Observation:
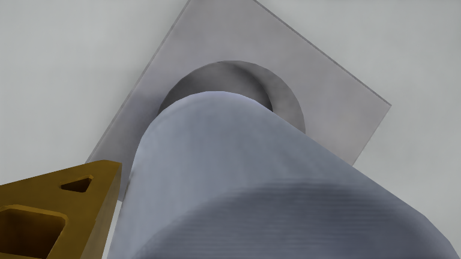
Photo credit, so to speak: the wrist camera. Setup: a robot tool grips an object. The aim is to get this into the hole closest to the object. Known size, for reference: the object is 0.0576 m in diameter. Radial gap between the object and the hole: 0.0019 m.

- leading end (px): (215, 169)
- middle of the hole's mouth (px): (232, 140)
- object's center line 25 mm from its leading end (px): (223, 189)
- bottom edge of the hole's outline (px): (232, 214)
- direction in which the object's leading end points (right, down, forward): [-0.13, -0.12, 0.99]
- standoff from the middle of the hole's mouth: 9.0 mm
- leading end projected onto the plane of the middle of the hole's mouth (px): (211, 163)
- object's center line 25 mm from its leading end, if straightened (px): (230, 192)
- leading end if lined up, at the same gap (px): (238, 144)

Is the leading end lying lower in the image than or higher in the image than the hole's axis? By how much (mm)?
9.0 mm lower

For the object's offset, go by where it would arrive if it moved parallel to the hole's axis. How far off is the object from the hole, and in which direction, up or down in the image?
9.0 mm down

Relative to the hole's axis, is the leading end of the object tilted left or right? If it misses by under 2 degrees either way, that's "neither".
right

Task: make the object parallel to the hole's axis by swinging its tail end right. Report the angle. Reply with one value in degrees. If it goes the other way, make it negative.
5.4

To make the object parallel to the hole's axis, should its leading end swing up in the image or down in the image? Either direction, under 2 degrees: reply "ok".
up

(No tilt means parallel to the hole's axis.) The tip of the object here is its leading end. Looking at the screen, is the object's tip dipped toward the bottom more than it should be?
Yes
